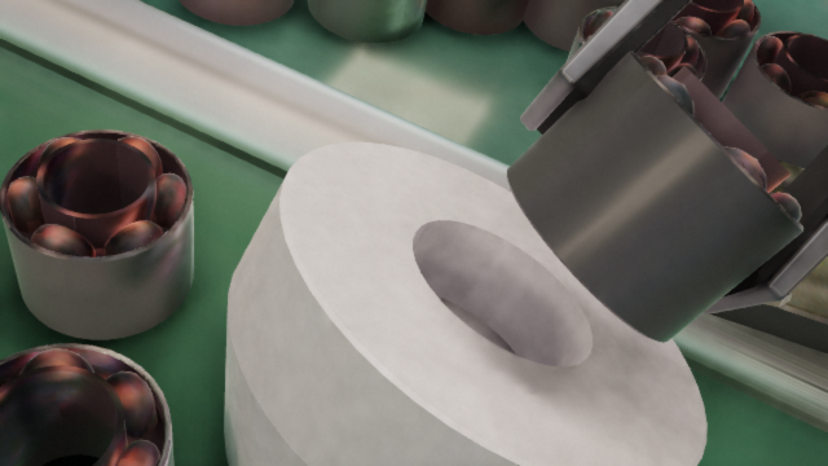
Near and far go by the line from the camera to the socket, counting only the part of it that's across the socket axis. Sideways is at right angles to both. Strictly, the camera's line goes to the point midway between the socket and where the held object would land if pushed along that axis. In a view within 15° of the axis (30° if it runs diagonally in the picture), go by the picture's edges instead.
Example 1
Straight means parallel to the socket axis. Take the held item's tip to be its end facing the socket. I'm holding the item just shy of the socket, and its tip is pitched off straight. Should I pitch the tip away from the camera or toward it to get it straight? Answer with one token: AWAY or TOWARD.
AWAY
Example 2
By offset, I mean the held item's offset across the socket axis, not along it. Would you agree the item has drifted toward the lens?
Yes
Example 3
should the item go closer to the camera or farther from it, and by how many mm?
farther from the camera, 10.6 mm
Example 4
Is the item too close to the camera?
Yes.
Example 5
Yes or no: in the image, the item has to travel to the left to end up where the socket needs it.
Yes
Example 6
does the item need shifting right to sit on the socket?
no
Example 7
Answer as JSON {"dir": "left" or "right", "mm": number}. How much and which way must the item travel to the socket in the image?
{"dir": "left", "mm": 9.0}
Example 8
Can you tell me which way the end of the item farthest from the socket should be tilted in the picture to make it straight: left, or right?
Left
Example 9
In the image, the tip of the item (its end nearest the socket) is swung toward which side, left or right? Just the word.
left
